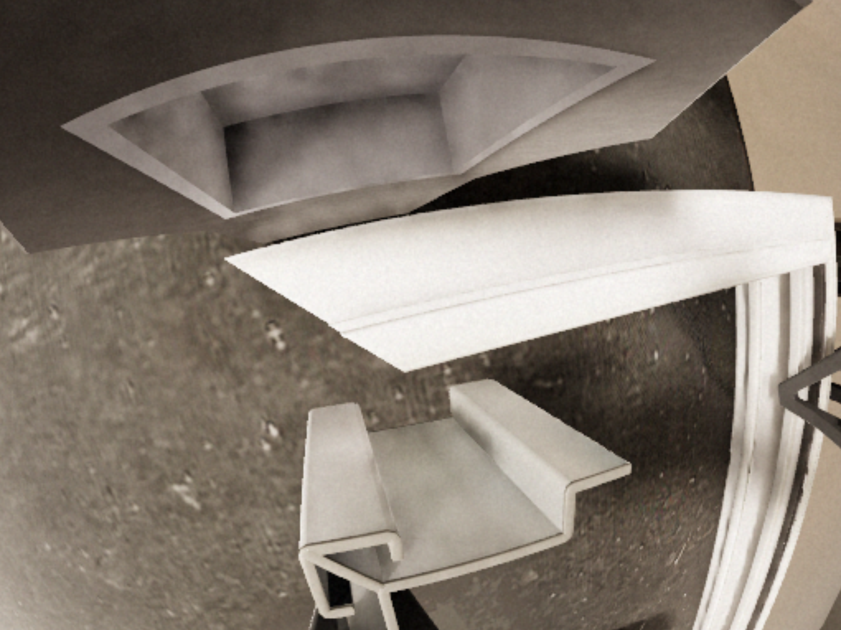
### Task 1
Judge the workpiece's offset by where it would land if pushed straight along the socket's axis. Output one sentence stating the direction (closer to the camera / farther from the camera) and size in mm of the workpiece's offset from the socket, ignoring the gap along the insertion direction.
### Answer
The workpiece is 7 mm farther from the camera.

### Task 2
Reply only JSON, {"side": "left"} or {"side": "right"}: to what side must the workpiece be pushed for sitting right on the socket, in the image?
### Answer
{"side": "left"}

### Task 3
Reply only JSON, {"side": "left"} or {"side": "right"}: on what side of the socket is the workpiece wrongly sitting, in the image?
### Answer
{"side": "right"}

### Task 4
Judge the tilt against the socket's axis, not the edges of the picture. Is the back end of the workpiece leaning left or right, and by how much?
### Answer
Left, 5°
